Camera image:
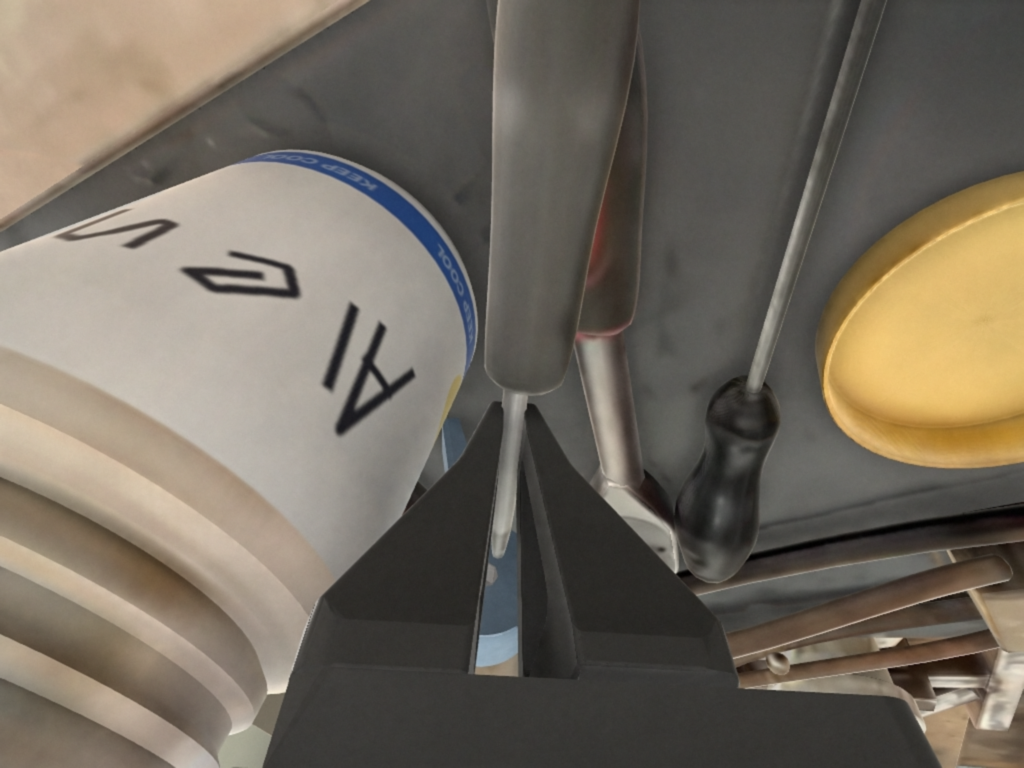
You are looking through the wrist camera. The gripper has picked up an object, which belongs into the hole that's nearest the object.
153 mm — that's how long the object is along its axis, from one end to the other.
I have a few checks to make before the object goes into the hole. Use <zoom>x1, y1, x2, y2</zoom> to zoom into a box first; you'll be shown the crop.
<zoom>440, 480, 560, 600</zoom>
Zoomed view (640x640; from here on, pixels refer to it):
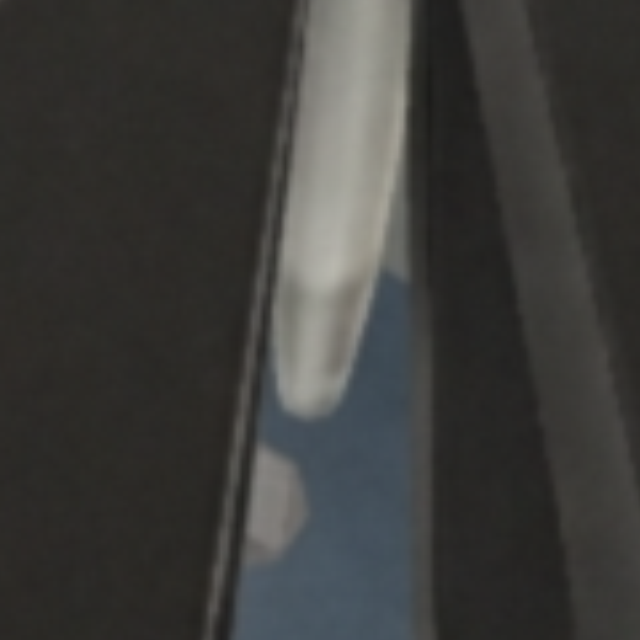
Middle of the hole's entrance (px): (237, 502)
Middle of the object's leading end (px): (308, 399)
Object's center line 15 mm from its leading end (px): (329, 218)
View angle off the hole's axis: 30°
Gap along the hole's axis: 9 mm
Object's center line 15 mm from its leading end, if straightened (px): (324, 249)
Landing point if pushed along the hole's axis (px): (299, 481)
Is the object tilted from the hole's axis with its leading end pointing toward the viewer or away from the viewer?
Toward
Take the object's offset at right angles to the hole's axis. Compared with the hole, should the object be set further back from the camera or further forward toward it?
Further forward
